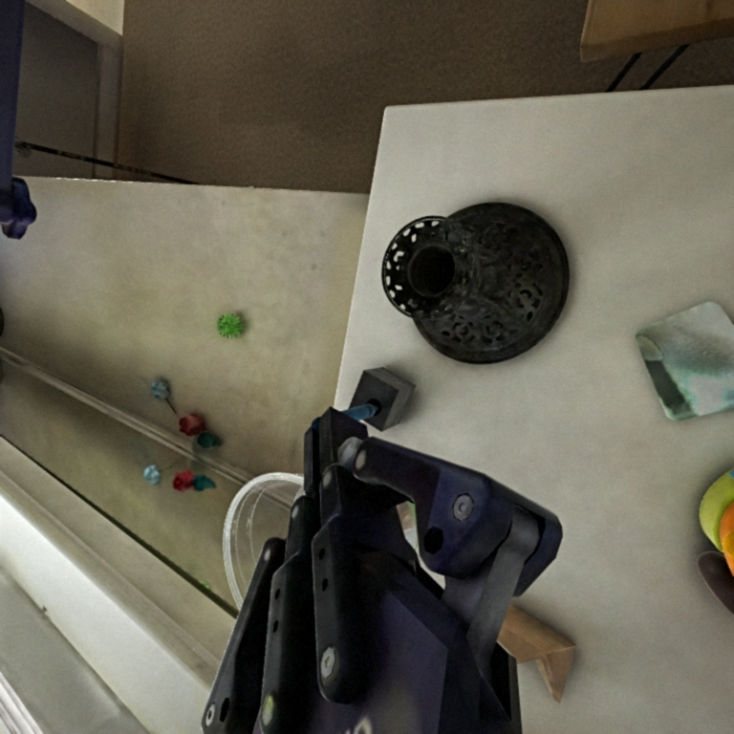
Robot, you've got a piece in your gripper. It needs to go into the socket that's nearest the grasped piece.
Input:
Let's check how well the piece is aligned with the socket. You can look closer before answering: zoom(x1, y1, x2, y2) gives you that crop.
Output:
zoom(320, 360, 420, 460)
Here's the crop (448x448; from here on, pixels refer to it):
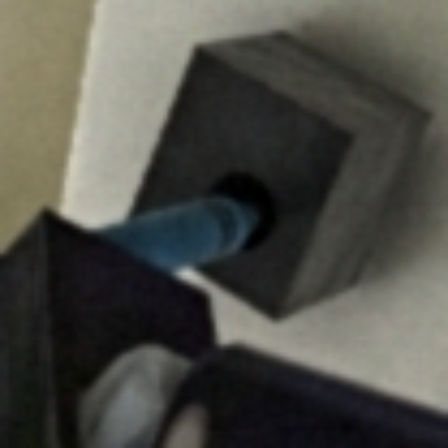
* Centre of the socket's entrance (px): [239, 211]
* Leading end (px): [248, 216]
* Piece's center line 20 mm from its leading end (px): [200, 231]
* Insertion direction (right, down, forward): [0.50, -0.07, 0.86]
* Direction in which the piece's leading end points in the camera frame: [0.33, 0.00, 0.94]
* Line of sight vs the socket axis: 31°
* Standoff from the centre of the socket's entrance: 0.5 mm
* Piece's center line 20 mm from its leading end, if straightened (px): [175, 241]
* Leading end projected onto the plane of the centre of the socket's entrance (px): [250, 216]
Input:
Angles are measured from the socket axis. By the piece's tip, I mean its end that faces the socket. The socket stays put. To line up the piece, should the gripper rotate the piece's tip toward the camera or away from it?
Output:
Rotate the tip 11° toward the camera.
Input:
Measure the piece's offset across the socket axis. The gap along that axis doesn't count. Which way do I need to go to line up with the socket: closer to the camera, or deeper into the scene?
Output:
Deeper into the scene.
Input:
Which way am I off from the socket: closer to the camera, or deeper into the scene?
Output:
Closer to the camera.
